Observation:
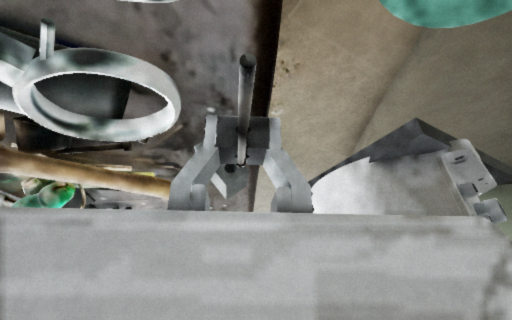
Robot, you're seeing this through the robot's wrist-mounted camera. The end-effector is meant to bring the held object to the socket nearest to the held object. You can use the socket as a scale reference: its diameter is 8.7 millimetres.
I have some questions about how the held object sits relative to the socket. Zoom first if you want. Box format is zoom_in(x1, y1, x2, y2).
zoom_in(200, 110, 300, 210)
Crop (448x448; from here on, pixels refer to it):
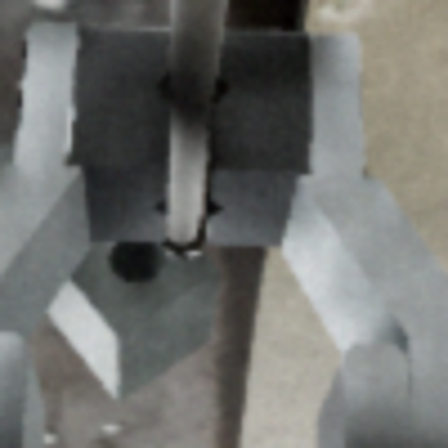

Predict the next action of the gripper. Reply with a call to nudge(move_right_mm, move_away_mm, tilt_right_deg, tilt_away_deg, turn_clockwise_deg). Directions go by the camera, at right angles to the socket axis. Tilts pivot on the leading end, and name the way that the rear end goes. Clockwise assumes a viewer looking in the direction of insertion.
nudge(-6.9, -3.4, 0, 18, 0)
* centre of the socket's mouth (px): (137, 258)
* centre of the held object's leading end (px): (181, 234)
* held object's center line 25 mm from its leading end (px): (184, 198)
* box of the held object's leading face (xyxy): [156, 210, 206, 259]
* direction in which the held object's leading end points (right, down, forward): [-0.07, 0.21, 0.98]
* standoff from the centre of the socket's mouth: 2.1 mm
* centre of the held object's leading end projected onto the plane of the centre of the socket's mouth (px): (181, 241)
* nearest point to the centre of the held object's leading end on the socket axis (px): (137, 252)
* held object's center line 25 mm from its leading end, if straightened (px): (186, 148)
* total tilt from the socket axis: 18°
